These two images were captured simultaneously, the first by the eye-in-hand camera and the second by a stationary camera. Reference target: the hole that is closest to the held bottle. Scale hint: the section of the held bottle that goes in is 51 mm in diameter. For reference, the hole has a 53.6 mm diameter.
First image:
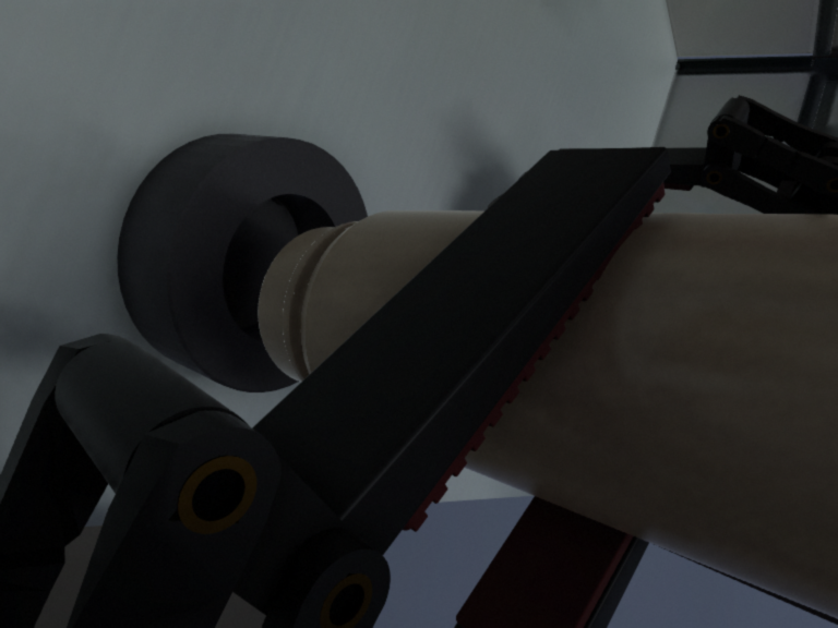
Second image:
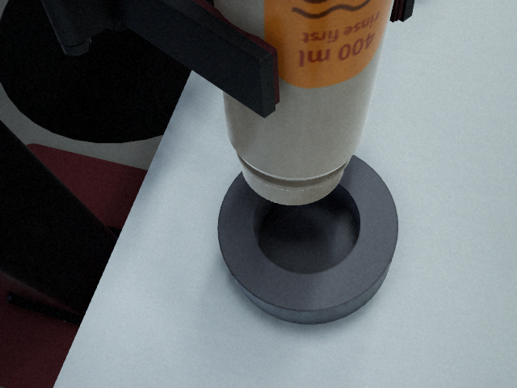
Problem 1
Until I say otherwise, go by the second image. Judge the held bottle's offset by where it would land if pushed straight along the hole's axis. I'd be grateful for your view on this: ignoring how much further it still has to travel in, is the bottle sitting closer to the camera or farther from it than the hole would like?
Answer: farther
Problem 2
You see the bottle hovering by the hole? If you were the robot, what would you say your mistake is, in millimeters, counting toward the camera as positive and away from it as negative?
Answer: -16 mm
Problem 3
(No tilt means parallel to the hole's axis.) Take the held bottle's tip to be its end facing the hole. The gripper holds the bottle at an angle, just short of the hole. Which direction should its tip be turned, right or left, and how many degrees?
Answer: Right, 6 degrees
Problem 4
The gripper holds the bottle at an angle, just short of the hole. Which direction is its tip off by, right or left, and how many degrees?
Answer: Left, 6 degrees
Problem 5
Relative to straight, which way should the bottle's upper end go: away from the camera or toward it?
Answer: Its upper end should go toward the camera.
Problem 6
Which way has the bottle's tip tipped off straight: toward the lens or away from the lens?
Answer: Toward the lens, by 7°.
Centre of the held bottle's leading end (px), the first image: x=327, y=306
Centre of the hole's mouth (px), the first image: x=288, y=270
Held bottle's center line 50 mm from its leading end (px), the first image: x=456, y=332
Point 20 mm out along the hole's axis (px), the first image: x=328, y=281
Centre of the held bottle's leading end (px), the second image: x=292, y=161
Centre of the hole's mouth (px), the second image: x=306, y=221
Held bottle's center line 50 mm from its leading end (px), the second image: x=297, y=85
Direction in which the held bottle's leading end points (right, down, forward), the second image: [0.01, 0.53, 0.84]
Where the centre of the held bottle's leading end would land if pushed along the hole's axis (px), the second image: x=296, y=194
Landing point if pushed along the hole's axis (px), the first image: x=251, y=283
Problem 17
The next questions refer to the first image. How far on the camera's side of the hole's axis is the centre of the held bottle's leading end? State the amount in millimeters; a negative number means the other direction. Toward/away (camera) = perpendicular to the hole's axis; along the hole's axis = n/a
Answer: 14
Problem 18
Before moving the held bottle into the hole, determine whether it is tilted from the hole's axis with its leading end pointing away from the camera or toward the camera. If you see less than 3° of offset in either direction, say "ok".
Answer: Away
